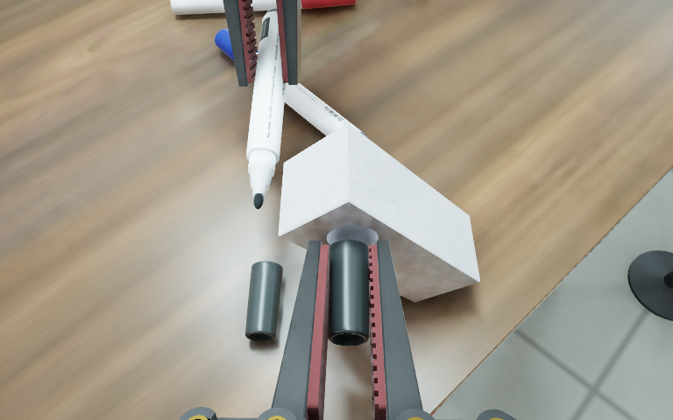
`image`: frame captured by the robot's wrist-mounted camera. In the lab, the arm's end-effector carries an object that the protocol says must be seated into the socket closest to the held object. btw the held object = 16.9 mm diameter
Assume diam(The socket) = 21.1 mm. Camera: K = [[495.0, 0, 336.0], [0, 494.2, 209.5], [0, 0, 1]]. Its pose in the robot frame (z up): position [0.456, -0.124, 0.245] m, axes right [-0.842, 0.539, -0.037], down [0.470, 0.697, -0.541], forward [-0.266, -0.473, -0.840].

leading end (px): (348, 249)
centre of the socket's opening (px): (352, 238)
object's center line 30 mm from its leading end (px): (348, 319)
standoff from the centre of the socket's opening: 4.0 mm
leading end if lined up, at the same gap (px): (352, 247)
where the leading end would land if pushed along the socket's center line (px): (348, 241)
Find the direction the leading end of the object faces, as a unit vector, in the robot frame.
[-0.55, -0.83, -0.04]
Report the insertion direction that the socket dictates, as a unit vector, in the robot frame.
[-0.54, -0.84, 0.00]
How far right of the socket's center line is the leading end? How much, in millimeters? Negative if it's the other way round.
-1.6
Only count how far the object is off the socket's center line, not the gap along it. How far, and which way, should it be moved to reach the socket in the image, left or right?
1.6 mm right
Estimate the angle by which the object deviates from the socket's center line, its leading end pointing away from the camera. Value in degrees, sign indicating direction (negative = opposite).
2
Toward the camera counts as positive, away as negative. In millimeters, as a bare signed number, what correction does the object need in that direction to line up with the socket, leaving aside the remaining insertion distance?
2.3
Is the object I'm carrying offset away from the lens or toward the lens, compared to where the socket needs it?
It's offset away from the lens.
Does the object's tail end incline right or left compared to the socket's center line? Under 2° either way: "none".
none
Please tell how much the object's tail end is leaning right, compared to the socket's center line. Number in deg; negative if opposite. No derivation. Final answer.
-1
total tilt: 2°
